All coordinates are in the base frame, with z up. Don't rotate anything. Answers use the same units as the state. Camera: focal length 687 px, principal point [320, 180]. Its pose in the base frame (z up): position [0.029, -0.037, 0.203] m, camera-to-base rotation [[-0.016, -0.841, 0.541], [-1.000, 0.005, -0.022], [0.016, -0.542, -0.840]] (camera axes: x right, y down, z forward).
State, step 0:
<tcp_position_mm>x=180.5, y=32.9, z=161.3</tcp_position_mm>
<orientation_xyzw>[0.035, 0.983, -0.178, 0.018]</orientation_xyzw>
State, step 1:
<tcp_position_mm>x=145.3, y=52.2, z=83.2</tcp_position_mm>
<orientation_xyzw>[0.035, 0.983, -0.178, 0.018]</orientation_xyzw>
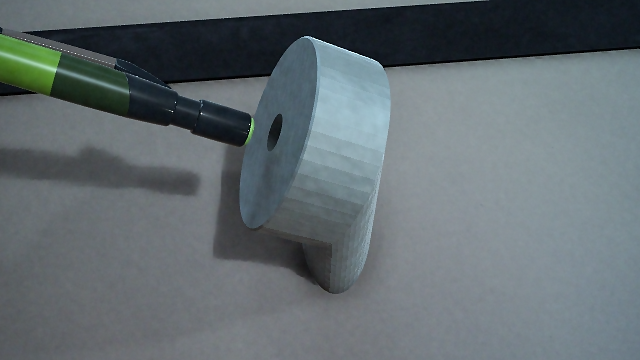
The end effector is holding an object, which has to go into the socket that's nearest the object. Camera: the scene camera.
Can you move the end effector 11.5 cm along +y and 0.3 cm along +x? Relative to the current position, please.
x=3.0, y=115.0, z=0.0
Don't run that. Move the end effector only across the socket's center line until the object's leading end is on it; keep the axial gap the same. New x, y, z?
x=147.6, y=52.1, z=83.3
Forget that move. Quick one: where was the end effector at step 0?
x=180.5, y=32.9, z=161.3
